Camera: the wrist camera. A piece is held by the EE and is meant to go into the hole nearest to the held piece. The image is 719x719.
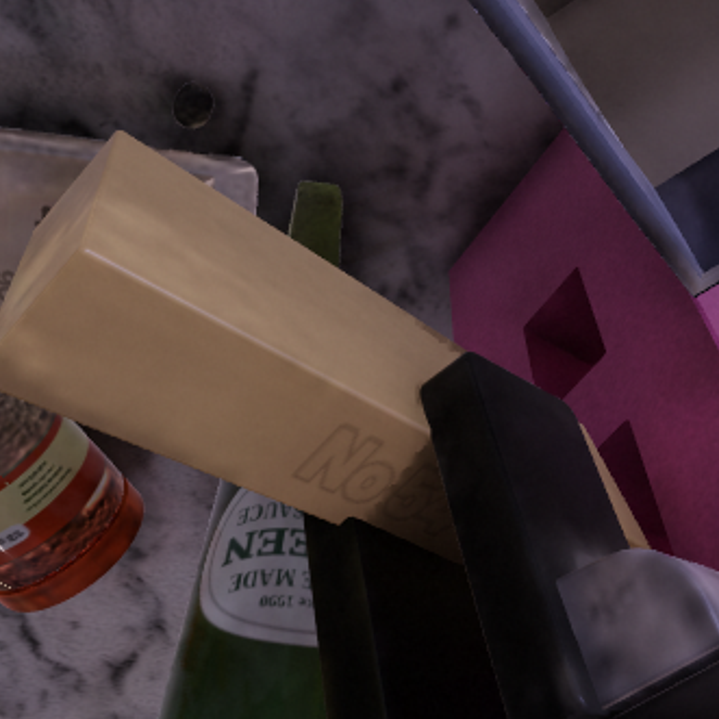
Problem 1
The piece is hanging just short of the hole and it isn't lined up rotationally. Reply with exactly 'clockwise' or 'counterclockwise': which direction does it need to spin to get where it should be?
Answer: clockwise

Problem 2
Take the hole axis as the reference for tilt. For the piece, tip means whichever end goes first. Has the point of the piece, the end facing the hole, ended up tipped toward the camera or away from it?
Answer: Away from it

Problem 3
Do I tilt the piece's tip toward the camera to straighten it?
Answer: Yes.

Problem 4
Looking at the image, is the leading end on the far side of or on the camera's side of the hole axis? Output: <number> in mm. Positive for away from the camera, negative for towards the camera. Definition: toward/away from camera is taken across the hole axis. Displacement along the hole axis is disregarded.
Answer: 0.1

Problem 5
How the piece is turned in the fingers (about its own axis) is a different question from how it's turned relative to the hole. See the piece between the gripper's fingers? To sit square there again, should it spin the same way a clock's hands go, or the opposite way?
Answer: It should spin the same way as a clock's hands, by 9°.

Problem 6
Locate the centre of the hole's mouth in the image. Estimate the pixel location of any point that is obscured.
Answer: [609, 527]

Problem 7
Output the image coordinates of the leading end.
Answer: [580, 514]

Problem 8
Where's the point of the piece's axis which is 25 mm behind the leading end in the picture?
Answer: [458, 450]

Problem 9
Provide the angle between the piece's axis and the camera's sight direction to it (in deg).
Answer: 43

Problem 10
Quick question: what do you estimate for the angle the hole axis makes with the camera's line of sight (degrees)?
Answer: 52

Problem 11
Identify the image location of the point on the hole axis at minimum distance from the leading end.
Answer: [580, 515]

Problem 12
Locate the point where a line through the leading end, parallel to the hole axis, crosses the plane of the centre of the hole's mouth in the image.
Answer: [608, 527]
